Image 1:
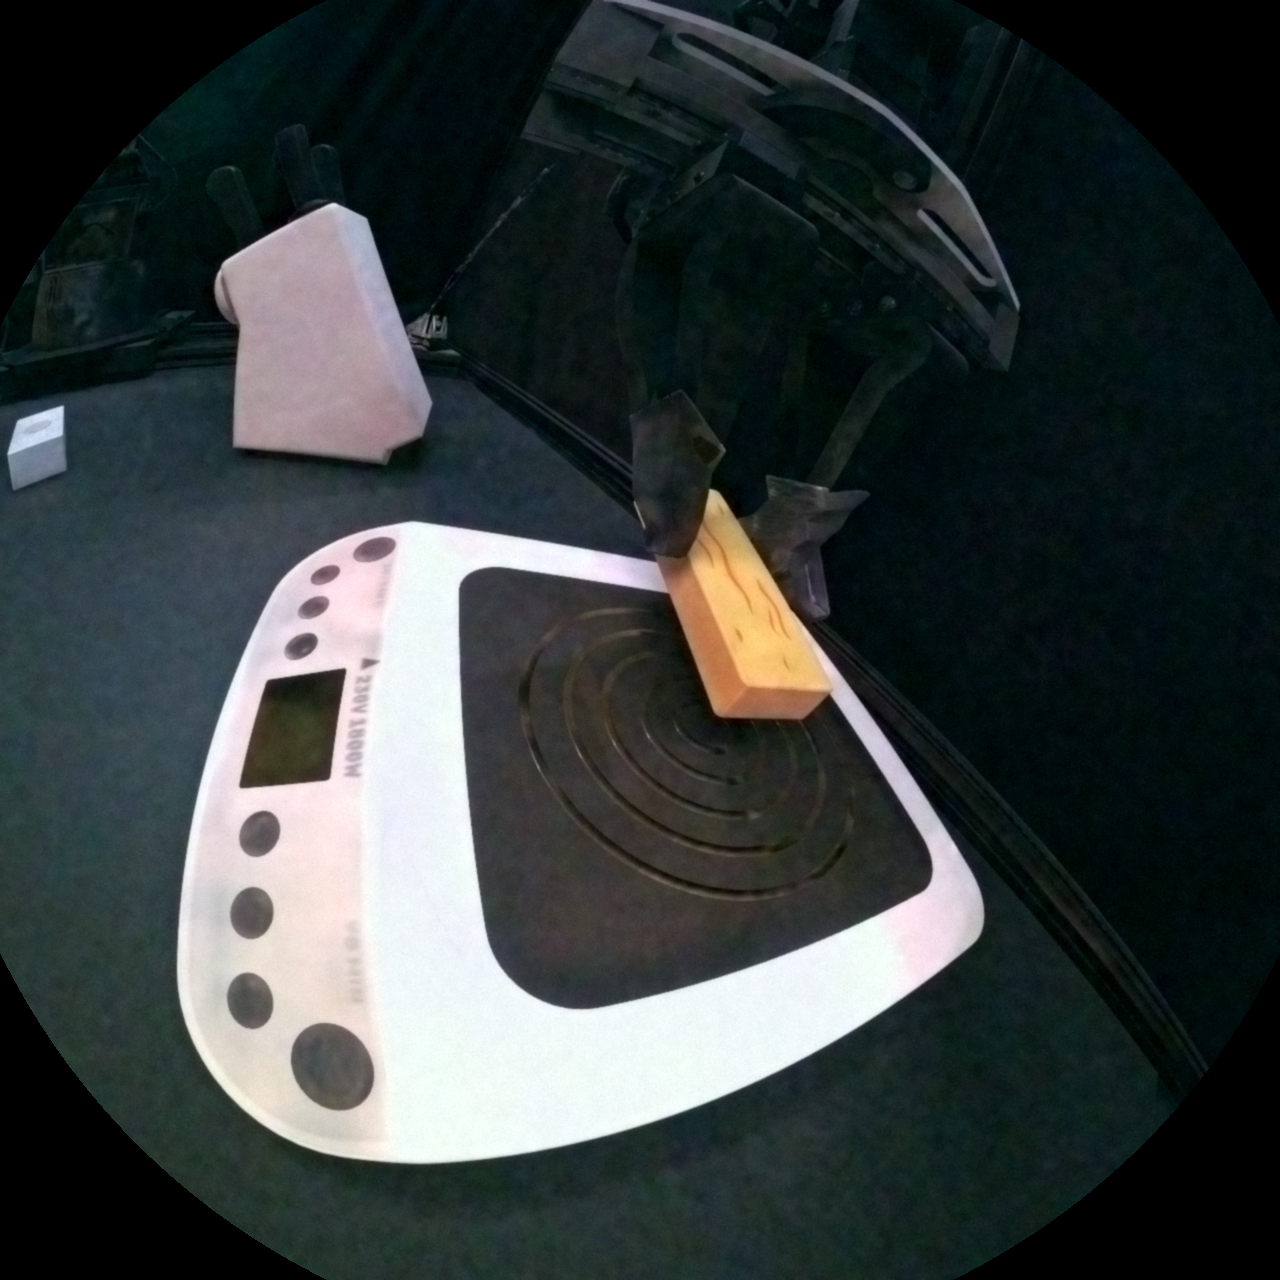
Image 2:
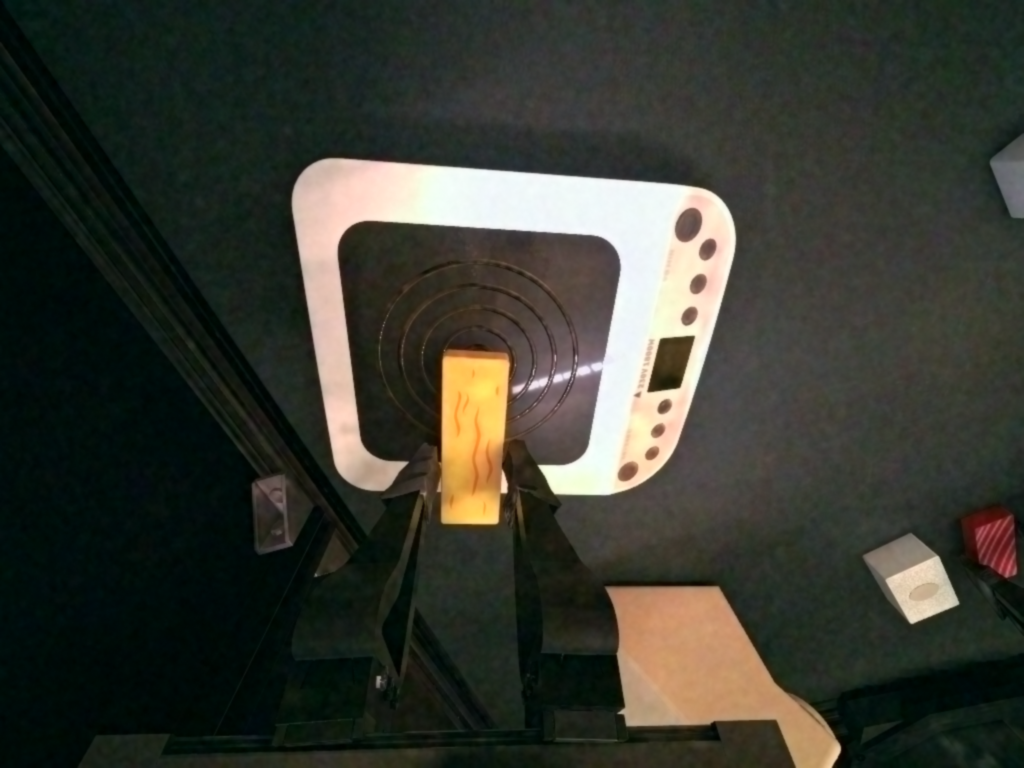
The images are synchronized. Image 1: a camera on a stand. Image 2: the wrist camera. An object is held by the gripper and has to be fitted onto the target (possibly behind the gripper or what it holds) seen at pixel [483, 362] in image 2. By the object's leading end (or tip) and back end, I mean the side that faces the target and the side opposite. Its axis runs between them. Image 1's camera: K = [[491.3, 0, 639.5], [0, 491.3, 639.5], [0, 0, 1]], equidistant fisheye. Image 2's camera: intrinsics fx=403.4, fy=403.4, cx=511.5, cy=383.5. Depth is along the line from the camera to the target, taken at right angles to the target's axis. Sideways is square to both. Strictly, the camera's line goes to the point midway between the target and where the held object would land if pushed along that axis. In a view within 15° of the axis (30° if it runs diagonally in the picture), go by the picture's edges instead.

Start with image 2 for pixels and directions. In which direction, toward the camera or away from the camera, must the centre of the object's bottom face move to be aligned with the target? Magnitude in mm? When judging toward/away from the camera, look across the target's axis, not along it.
Toward, 25.1 mm
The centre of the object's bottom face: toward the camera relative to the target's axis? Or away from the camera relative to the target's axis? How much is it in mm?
Away, 25.1 mm
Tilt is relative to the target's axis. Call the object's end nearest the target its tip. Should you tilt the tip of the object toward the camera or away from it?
toward
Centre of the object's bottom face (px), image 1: (707, 595)
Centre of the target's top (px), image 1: (699, 725)
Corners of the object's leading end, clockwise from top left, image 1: (630, 501), (702, 520), (804, 721), (713, 720)
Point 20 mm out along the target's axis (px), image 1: (739, 665)
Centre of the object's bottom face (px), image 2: (473, 434)
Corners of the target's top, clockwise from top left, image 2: (279, 152), (686, 182), (613, 496), (337, 491)
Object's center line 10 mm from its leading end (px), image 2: (472, 445)
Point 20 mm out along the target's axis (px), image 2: (482, 382)
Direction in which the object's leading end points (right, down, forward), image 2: [-0.06, -0.33, 0.94]
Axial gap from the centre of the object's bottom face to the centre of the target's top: 20.5 mm
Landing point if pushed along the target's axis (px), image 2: (475, 410)
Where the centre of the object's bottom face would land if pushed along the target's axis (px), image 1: (674, 655)
